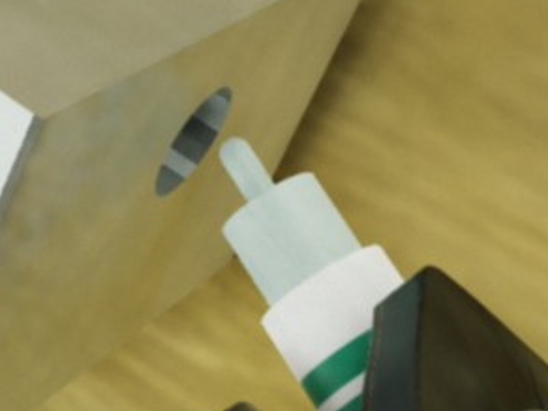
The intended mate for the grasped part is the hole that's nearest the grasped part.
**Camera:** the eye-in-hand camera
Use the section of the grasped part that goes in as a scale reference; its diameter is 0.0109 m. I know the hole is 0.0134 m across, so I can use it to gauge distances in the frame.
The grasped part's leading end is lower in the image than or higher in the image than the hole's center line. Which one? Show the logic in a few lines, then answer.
Leading end at (226, 140), hole at (193, 141)
Gap along the axis ≈ 2.8 mm
Pushed straight in, it lands at (204, 125)
Its miss has a component of 19.4 px toward the top of the picture
Scale that way ≈ 9.6 px/mm
Offset = 19.4 / 9.6 = 2.0 mm
Answer: higher
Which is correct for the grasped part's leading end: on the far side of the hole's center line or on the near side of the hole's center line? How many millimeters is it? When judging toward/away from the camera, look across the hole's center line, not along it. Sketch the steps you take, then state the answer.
Leading end at (226, 140), hole at (193, 141)
Gap along the axis ≈ 2.8 mm
Pushed straight in, it lands at (204, 125)
Its miss has a component of 0.1 px to the far side
Scale that way ≈ 2.52 px/mm
Offset = 0.1 / 2.52 = 0.0 mm
Answer: 0.0 mm
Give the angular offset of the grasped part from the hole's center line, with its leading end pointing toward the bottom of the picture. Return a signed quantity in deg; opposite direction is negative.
-23
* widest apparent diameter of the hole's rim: 129 px
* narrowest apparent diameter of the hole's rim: 34 px
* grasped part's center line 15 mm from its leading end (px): (305, 261)
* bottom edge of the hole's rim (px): (157, 196)
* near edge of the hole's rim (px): (178, 132)
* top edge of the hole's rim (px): (229, 87)
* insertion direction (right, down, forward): [-0.79, -0.51, 0.35]
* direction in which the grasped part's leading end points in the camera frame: [-0.50, -0.78, 0.36]
